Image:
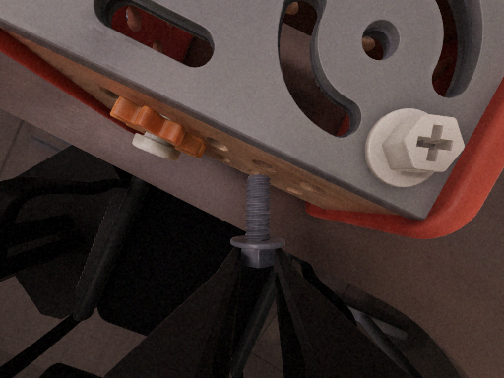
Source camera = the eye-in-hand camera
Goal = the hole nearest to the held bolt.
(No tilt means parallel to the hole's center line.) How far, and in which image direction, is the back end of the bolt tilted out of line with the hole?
22.9° to the right

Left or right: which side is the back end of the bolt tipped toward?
Right
